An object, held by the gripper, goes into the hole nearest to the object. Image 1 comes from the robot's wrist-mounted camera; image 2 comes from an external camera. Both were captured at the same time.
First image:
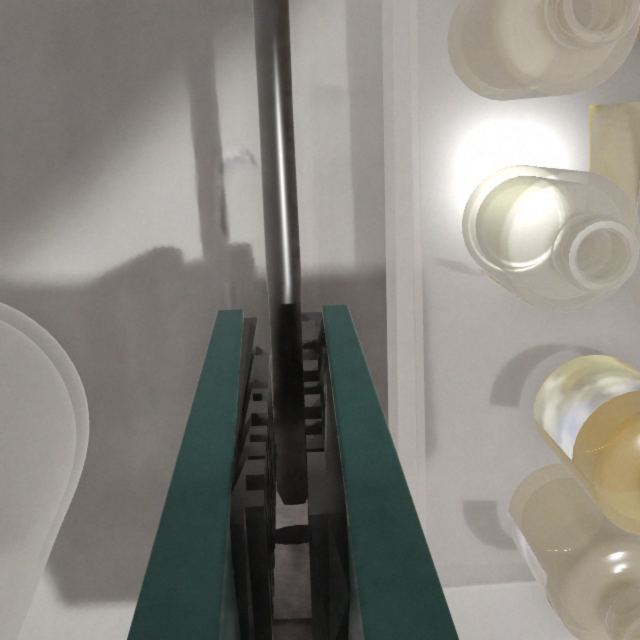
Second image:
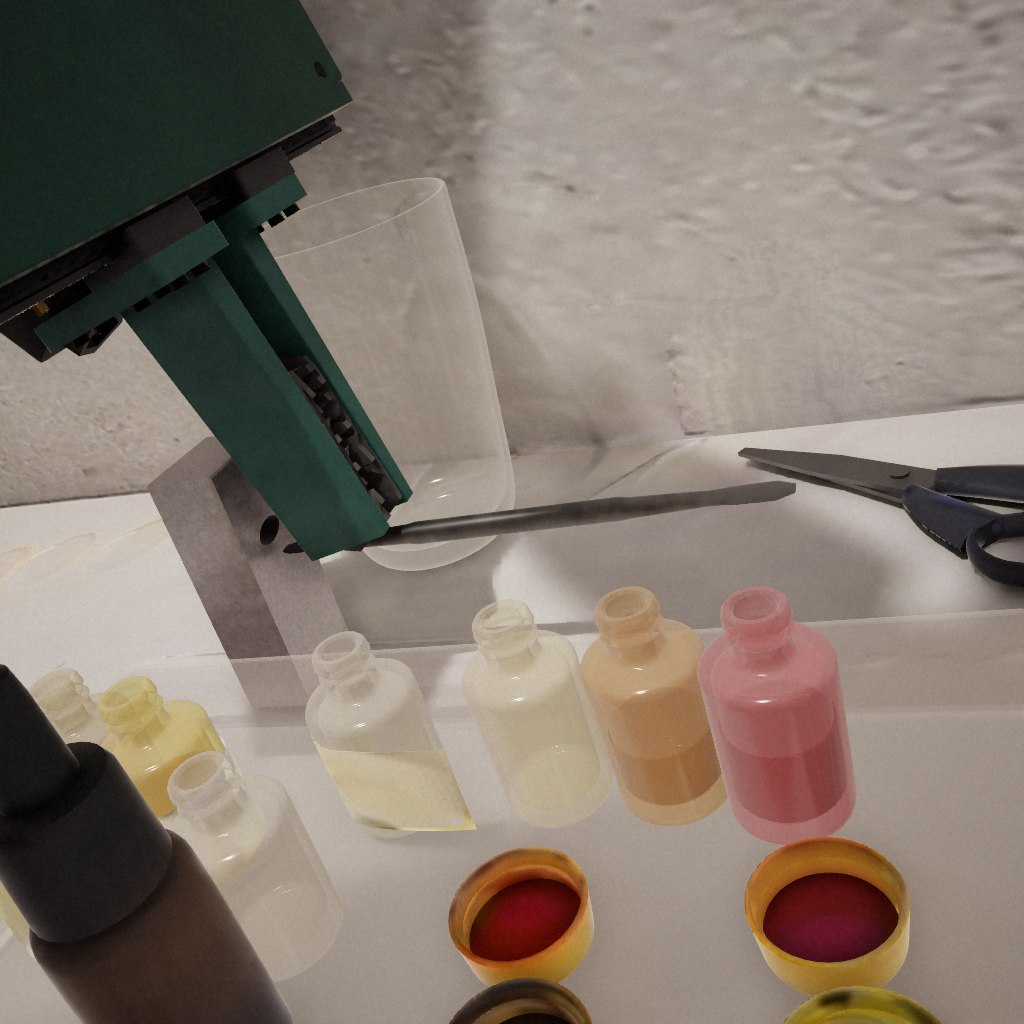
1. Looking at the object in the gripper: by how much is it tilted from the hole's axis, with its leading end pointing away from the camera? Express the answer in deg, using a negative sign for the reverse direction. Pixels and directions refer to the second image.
0.6
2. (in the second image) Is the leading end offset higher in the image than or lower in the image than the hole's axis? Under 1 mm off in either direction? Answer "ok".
lower
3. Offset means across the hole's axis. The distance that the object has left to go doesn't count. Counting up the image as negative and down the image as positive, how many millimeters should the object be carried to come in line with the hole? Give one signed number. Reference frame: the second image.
-5 mm
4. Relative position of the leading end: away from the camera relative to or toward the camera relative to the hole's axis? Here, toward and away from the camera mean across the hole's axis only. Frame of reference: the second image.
away
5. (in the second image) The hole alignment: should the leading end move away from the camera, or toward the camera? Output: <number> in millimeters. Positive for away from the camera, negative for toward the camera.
-3
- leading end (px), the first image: [294, 503]
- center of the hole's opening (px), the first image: [297, 534]
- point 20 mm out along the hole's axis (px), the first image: [291, 423]
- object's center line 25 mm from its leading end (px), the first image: [288, 369]
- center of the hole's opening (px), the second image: [269, 530]
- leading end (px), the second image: [286, 548]
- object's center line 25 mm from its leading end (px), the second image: [365, 539]
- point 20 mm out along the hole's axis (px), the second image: [333, 523]
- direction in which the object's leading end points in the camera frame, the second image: [-0.91, 0.11, 0.39]
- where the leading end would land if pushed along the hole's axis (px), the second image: [278, 549]
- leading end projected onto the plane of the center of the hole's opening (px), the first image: [295, 515]
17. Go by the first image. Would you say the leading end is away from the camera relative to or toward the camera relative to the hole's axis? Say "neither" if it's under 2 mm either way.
away
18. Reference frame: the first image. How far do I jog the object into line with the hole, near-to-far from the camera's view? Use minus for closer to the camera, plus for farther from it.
-6 mm
